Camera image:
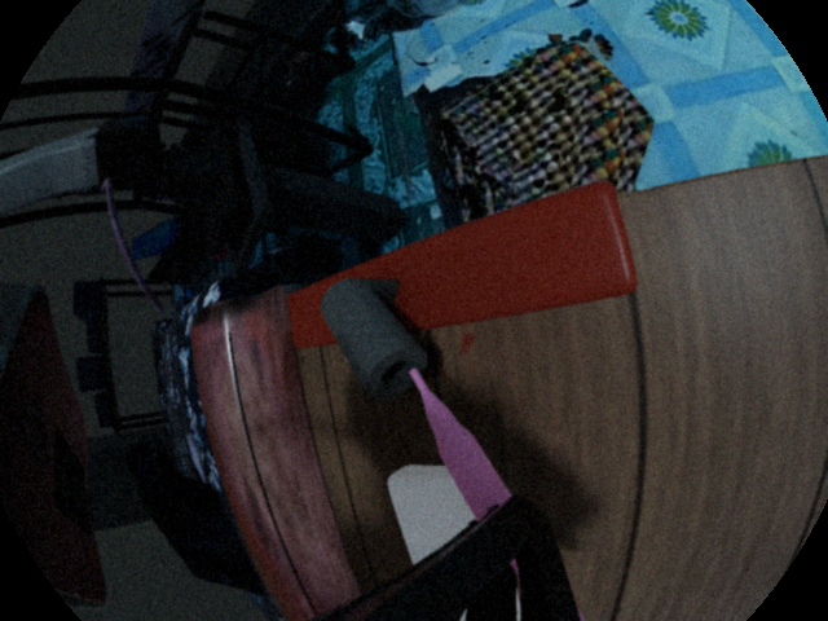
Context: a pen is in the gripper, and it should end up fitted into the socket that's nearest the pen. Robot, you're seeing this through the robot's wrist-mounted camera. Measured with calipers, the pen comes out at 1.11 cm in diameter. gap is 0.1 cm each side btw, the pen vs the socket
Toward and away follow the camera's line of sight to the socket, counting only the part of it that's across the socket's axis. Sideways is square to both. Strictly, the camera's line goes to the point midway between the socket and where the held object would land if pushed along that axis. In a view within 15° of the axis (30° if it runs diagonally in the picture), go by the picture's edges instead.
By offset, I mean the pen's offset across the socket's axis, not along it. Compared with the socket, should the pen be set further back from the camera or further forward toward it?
Further back

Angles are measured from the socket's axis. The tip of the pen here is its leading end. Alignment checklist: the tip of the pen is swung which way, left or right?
right

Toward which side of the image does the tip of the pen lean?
Right

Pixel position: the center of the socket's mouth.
[397, 374]

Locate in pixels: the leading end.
[413, 371]

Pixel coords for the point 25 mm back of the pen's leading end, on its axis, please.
[448, 432]

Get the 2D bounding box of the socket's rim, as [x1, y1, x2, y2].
[381, 360, 413, 387]

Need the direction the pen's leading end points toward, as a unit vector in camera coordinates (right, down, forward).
[-0.41, -0.62, 0.67]

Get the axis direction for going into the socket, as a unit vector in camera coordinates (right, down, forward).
[-0.52, -0.55, 0.66]

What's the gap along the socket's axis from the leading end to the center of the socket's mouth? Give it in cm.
0.4 cm

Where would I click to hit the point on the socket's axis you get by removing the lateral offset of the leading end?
[403, 382]

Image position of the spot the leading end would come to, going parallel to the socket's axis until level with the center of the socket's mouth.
[406, 362]
